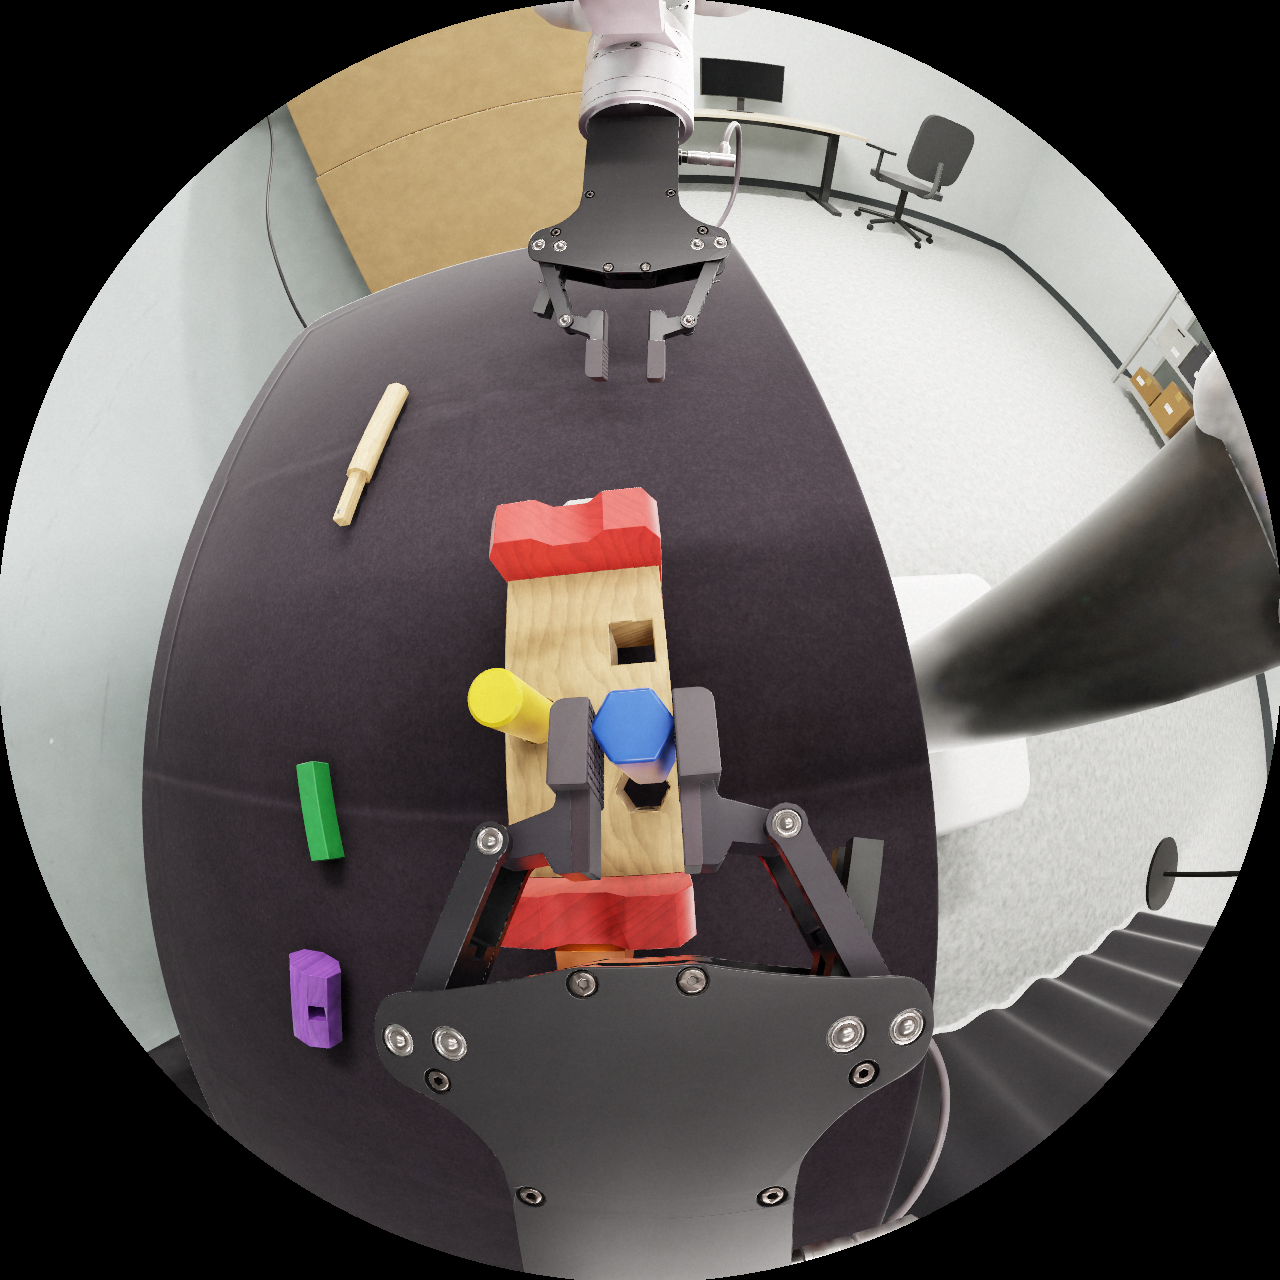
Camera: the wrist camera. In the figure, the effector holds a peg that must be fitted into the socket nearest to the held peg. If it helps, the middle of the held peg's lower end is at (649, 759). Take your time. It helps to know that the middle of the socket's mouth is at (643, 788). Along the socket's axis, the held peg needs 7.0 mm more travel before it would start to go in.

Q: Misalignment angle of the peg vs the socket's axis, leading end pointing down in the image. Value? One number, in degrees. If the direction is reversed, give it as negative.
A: 4

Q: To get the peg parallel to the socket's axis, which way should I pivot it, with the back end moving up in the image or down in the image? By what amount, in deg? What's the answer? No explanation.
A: 4° down

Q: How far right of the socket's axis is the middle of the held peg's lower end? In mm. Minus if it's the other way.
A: 2

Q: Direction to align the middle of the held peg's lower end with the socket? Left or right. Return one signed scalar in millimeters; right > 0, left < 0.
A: -2

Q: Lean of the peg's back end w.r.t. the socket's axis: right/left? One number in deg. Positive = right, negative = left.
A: -2

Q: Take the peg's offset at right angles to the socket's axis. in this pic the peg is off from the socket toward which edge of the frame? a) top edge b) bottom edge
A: a

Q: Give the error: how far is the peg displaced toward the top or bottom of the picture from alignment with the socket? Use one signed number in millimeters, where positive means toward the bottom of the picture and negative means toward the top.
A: -9 mm

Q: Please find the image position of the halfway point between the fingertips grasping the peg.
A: (634, 718)

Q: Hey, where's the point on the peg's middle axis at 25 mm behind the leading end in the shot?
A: (643, 747)

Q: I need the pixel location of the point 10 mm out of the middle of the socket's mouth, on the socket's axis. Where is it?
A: (641, 788)

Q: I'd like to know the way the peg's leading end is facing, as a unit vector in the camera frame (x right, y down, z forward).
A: [0.08, 0.39, 0.92]

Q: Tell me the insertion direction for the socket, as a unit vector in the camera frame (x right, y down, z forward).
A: [0.05, 0.32, 0.95]

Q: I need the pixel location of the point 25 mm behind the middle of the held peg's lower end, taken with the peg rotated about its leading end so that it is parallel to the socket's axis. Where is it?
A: (646, 754)
